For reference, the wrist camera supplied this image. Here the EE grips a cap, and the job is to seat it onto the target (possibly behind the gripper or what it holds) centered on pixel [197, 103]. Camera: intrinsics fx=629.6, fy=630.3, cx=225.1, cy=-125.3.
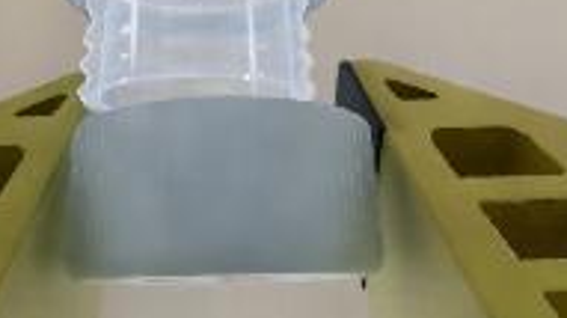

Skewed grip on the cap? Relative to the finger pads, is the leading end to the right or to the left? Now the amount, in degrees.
right, 1 deg

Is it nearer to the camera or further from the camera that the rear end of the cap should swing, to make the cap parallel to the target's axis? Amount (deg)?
further, 3 deg

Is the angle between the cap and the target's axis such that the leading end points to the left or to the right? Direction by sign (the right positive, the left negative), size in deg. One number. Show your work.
Leading end at (222, 134)
10 mm back along its center line: (223, 230)
If it were straight, that would be at (223, 230)
The difference has a component of 0.2 px to the left
At about 8.96 px/mm, that's 0.2 / 8.96 = 0.0 mm
Its rear end leans asin(0.0 / 10) = 0° that way
Final answer: 0

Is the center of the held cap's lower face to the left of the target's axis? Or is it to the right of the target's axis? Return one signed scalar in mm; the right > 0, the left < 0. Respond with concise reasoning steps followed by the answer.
Leading end at (222, 134), target at (197, 103)
Gap along the axis ≈ 3.5 mm
Pushed straight on, it lands at (221, 104)
Its miss has a component of 24.8 px to the right
Scale that way ≈ 8.17 px/mm
Offset = 24.8 / 8.17 = 3.0 mm
Final answer: +3.0
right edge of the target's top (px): (315, 101)
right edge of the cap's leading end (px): (366, 132)
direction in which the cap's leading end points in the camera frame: [-0.02, -0.83, 0.56]
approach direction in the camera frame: [-0.02, -0.86, 0.51]
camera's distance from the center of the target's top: 8.2 cm
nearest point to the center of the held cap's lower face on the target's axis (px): (197, 134)
